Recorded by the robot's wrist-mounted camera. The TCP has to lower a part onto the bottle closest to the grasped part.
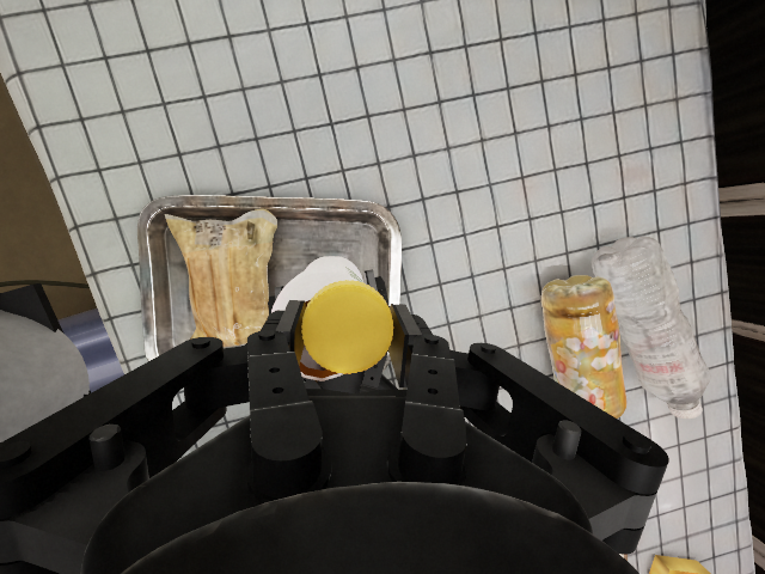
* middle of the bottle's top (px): [321, 346]
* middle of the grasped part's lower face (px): [347, 323]
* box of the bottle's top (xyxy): [284, 310, 357, 380]
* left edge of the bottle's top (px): [283, 344]
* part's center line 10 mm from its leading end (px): [348, 328]
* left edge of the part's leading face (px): [303, 320]
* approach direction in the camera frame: [-0.11, -0.14, 0.98]
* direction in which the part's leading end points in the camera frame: [-0.12, -0.14, 0.98]
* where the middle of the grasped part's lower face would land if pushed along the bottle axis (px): [347, 320]
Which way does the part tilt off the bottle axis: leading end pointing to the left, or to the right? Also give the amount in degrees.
0°
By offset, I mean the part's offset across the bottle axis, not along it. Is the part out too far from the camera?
No
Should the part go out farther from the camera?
Yes
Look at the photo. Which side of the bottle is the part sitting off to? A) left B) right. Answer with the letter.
B
